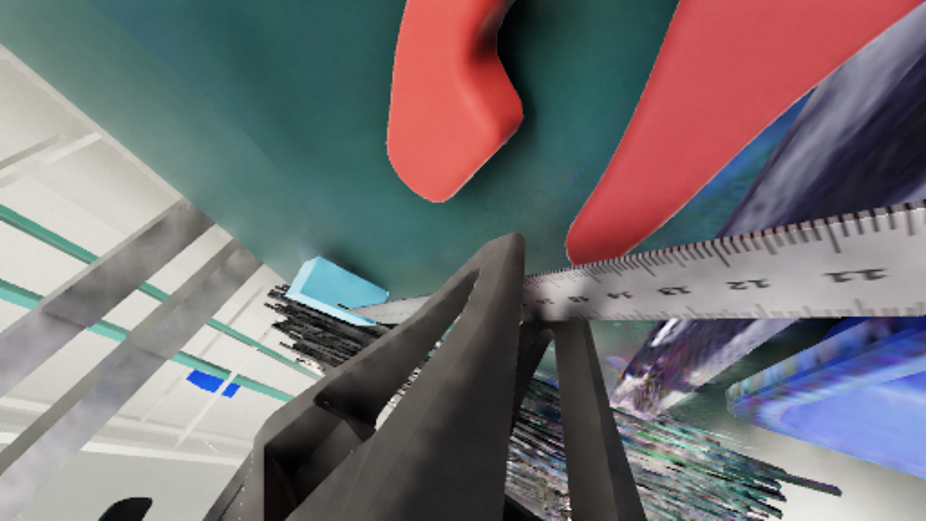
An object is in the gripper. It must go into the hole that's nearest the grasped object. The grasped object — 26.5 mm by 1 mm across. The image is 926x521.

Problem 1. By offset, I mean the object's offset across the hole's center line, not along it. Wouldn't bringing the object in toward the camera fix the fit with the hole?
No

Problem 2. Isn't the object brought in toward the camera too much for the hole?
Yes

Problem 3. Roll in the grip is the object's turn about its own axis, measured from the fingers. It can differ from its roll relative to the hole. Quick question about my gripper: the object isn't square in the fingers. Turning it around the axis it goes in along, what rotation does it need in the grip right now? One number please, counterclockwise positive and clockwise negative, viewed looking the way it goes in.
-9°

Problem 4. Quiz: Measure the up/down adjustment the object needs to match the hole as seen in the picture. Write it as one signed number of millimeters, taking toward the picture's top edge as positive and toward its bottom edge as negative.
+5.2 mm

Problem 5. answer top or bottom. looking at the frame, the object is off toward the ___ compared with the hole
bottom

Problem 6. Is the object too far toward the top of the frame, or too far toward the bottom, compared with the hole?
Too far toward the bottom

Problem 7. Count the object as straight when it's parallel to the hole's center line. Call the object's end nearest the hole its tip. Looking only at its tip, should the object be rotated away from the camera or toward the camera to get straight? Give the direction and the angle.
Toward the camera, 10°

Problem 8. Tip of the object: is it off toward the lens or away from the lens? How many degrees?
Away from the lens, 10°

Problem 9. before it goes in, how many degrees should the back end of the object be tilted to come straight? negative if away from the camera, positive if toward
-10°
